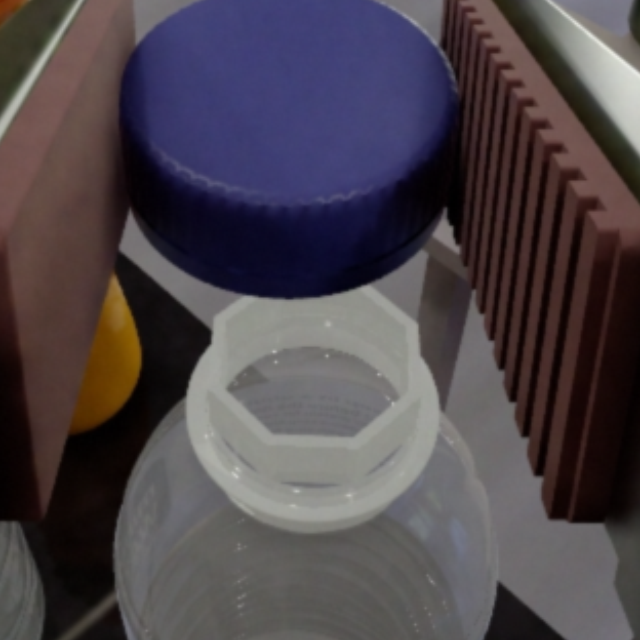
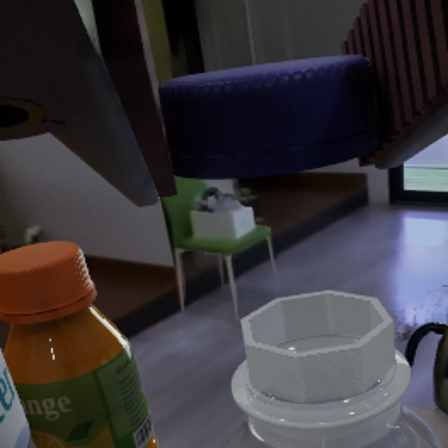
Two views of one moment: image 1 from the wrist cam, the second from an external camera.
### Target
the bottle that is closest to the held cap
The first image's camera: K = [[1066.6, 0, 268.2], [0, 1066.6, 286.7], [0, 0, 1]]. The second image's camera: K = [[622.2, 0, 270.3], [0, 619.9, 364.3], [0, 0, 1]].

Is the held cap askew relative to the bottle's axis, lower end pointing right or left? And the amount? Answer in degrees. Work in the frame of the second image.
0.1° left
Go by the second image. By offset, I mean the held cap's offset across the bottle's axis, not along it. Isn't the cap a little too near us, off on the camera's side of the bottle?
No
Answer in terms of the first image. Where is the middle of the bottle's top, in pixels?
(315, 355)
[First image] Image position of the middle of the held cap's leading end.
(287, 173)
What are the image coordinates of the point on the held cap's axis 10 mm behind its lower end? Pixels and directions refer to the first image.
(288, 95)
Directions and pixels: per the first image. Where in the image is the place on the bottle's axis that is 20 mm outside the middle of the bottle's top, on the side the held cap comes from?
(320, 242)
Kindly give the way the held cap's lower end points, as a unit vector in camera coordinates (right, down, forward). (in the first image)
[0.00, 0.63, 0.78]
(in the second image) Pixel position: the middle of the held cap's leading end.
(272, 155)
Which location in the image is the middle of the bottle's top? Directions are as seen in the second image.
(314, 320)
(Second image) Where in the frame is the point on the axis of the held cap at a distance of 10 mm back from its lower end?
(263, 83)
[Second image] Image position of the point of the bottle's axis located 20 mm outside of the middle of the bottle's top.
(302, 201)
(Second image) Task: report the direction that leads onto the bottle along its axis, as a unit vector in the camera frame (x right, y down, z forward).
[0.12, 0.87, 0.47]
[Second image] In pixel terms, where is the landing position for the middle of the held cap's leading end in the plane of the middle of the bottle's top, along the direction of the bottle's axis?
(290, 317)
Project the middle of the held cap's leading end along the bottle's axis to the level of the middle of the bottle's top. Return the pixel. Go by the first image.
(284, 335)
